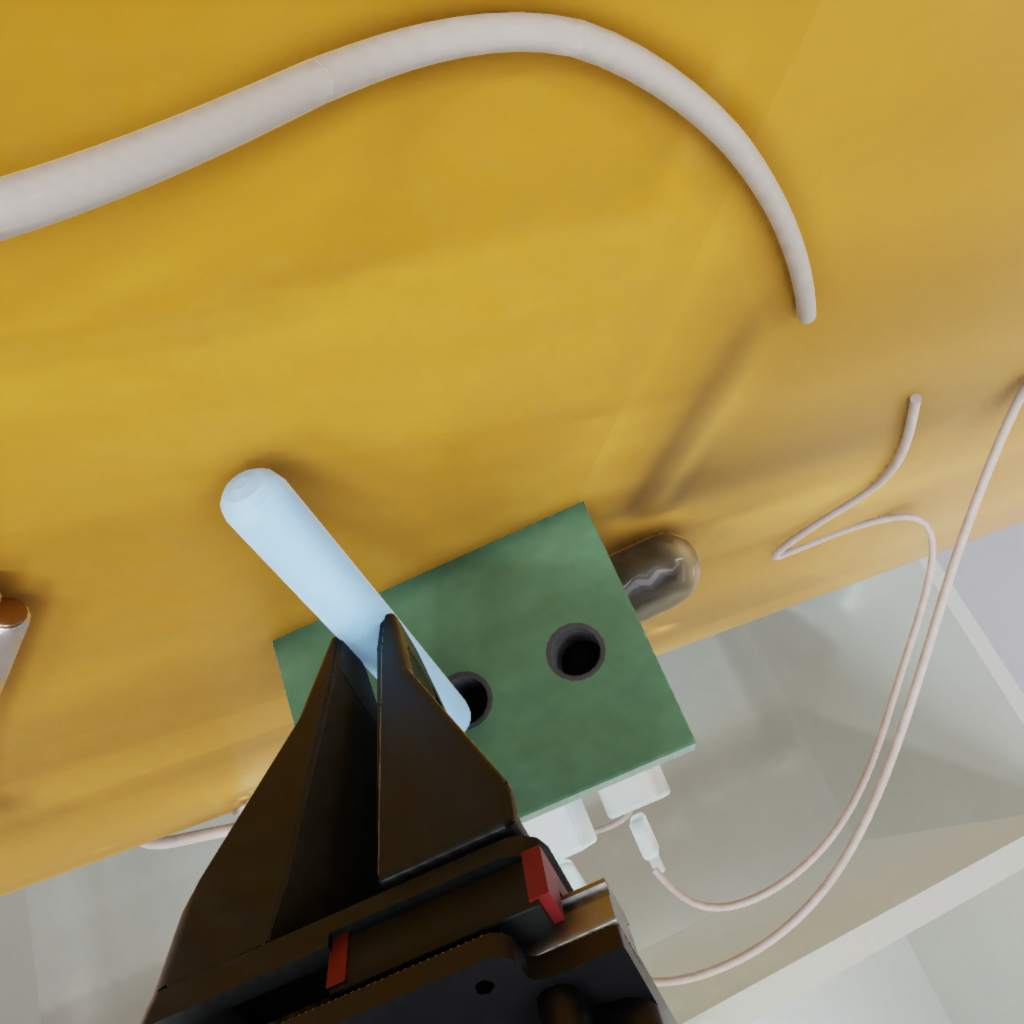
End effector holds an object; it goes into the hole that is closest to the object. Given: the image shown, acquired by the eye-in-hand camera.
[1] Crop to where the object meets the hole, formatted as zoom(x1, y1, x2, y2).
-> zoom(410, 630, 580, 800)
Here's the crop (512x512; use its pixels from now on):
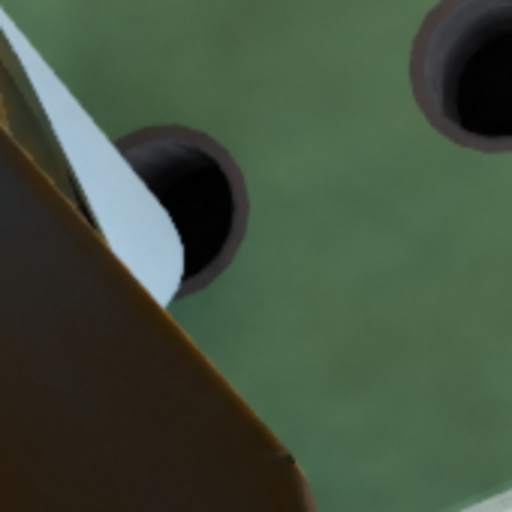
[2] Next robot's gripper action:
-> Swing the object's tail end 16.9° toward the bottom of the picture and 15.1° toward the viewer, pivoting on its leading end. Shift the object 6.8 mm toward the top of the picture. Then push it straight in.
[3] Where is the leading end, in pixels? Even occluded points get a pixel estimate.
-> [126, 277]
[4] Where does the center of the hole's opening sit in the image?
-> [161, 212]
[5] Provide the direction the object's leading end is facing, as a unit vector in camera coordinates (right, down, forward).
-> [0.33, 0.63, 0.71]
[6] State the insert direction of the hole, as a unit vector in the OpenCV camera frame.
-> [0.20, 0.33, 0.92]
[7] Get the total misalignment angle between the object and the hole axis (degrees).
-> 22.5°
